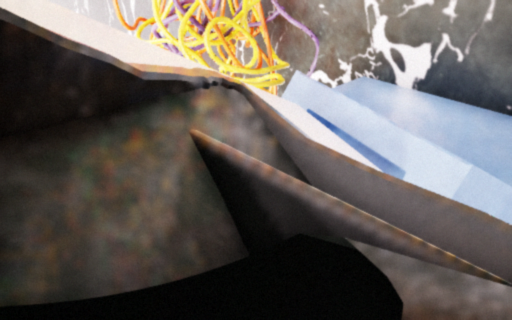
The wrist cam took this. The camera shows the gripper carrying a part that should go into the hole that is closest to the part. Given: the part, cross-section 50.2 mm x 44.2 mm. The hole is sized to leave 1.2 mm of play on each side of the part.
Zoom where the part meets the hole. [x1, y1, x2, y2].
[130, 10, 440, 320]
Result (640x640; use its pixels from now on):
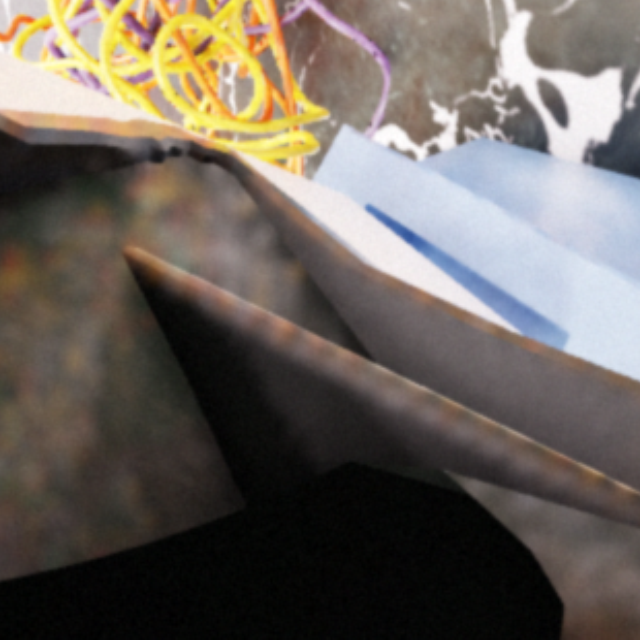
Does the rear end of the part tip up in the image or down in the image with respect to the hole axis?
down
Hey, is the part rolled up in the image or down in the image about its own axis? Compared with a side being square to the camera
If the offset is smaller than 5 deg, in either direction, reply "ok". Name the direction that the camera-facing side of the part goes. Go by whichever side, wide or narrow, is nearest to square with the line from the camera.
down
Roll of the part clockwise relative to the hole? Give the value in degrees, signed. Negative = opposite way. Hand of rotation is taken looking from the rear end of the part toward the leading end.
3
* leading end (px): (354, 390)
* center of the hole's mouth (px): (374, 396)
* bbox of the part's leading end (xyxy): [227, 195, 534, 625]
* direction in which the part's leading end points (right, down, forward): [0.81, 0.26, 0.52]
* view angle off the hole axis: 51 deg
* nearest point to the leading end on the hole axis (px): (356, 389)
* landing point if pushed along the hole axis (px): (372, 397)
